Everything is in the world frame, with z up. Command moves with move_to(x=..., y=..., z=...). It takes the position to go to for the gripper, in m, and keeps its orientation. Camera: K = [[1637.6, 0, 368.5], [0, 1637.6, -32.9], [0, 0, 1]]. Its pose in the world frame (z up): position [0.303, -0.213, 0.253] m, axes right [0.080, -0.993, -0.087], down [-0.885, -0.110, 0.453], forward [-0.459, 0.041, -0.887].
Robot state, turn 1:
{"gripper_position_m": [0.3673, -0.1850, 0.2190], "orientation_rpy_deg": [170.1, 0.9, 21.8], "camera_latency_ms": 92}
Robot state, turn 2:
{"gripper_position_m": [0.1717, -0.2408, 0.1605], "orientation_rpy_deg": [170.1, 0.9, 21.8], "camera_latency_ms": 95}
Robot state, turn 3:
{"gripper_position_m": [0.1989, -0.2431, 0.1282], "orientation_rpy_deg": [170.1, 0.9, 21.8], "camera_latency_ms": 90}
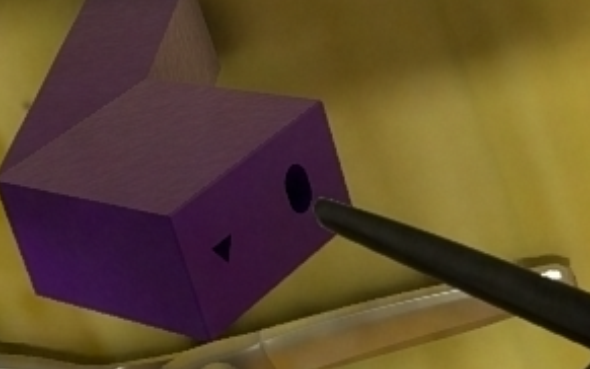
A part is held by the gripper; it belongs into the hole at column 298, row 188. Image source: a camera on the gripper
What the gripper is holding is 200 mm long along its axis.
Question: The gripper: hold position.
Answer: move_to(x=0.1989, y=-0.2431, z=0.1282)

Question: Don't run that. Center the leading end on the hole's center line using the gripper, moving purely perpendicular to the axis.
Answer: move_to(x=0.1921, y=-0.2541, z=0.1160)
